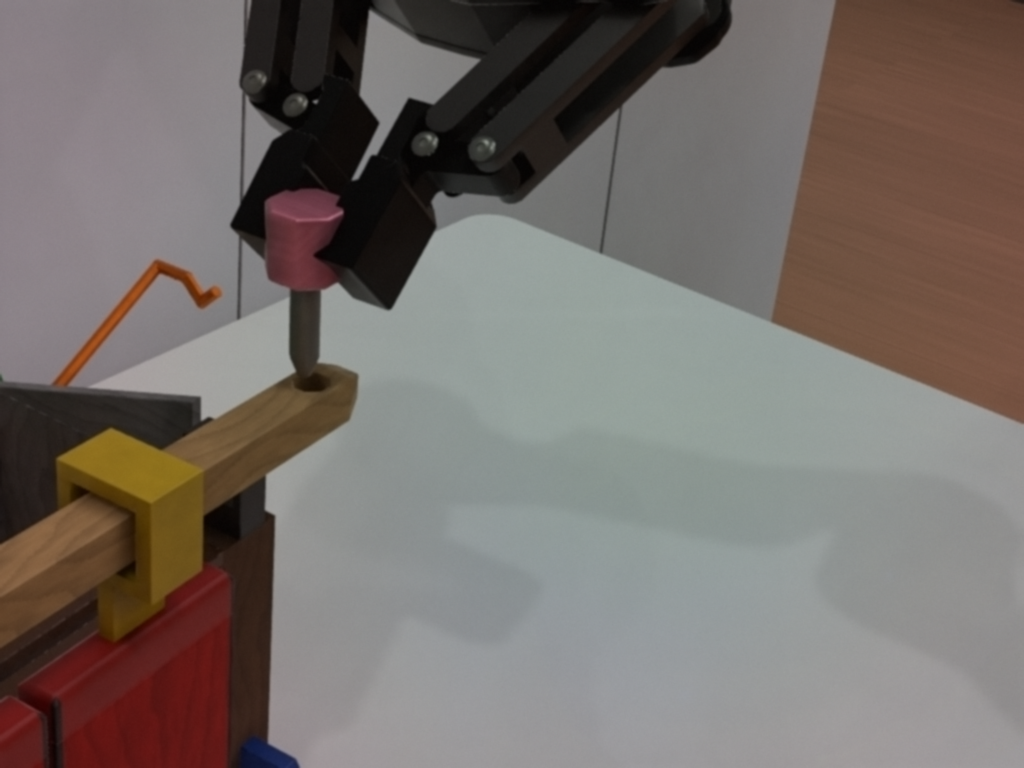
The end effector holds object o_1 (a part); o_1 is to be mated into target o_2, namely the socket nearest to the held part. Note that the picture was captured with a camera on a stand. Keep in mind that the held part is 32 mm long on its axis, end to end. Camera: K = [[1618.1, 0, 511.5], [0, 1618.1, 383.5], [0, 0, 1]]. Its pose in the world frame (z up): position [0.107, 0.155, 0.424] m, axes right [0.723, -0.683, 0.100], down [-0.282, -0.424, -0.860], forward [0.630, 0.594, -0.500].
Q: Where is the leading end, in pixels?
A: (303, 375)

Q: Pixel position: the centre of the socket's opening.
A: (310, 382)

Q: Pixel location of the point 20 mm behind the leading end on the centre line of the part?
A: (305, 269)

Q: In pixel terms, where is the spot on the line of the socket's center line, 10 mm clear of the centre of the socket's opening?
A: (312, 332)

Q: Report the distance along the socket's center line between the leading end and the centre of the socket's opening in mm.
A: 2.5 mm

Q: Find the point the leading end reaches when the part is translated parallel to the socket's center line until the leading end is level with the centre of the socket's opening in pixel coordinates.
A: (303, 388)

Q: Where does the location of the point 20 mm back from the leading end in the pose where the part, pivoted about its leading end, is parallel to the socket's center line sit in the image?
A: (307, 271)

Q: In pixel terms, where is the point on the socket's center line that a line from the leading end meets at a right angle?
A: (311, 370)

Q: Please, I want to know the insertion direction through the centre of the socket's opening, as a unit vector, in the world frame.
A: [0.00, 0.00, -1.00]

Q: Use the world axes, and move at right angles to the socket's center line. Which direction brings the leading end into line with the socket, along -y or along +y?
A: +y

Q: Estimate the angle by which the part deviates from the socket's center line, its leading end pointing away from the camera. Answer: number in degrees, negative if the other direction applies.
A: -1

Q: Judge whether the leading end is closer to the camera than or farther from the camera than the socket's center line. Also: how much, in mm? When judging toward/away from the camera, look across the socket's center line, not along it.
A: 2.0 mm closer
